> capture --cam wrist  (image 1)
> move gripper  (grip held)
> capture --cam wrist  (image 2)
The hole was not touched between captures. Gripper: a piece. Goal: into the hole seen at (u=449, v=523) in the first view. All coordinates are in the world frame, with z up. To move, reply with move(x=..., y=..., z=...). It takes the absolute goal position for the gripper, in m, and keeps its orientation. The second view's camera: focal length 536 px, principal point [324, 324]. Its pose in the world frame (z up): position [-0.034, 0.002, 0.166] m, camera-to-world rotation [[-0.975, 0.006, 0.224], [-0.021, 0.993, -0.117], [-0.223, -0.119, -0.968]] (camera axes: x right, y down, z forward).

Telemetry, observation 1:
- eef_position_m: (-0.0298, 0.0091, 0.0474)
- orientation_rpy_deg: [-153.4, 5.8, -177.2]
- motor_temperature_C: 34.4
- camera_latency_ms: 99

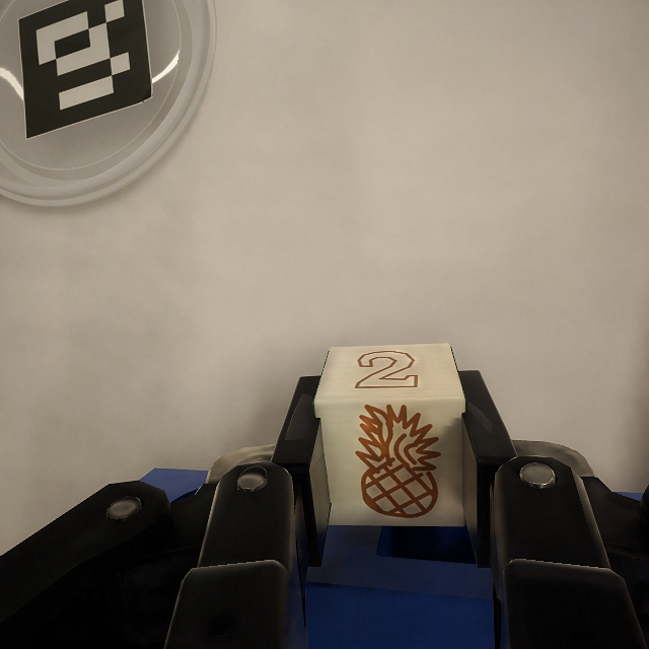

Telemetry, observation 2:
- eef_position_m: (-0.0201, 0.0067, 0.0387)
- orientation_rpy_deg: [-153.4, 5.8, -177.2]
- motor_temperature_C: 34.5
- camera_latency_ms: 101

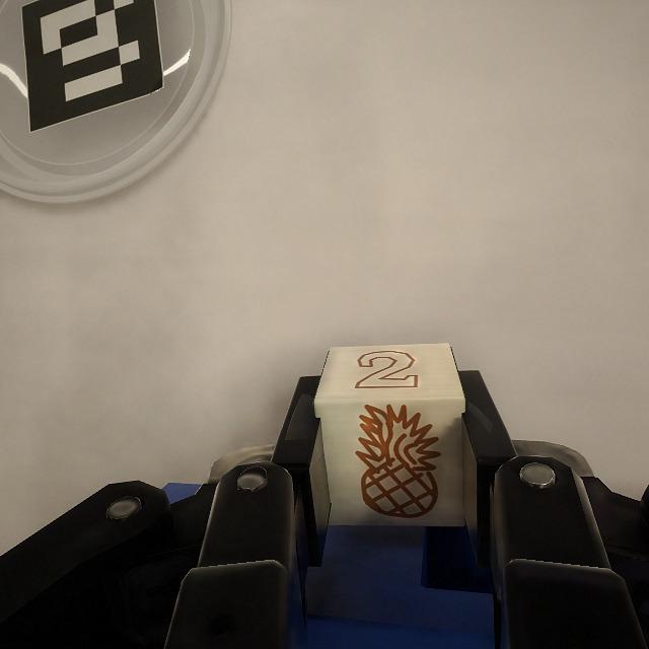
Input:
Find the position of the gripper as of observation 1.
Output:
(-0.0298, 0.0091, 0.0474)
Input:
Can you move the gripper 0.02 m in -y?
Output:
move(x=-0.0201, y=-0.0133, z=0.0387)
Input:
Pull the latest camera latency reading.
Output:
101 ms
